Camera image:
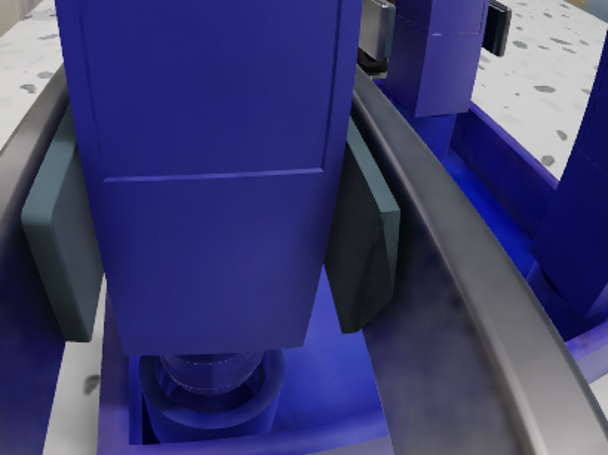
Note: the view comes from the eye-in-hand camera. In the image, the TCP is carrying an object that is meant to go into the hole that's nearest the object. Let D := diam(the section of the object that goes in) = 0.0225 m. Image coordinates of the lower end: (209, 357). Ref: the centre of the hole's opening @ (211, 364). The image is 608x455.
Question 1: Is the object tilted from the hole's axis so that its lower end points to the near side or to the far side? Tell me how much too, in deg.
0°

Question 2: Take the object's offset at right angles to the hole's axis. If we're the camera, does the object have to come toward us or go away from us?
toward us

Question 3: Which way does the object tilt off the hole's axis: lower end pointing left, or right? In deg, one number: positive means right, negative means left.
-1

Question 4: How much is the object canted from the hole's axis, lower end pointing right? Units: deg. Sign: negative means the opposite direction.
-1
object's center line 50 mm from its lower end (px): (208, 184)
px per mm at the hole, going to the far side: 3.7

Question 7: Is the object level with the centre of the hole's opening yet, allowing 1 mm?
yes
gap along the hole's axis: 0.05 cm
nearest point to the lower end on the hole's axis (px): (211, 363)
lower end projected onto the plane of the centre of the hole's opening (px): (210, 358)
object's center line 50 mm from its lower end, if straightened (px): (205, 183)
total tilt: 1°
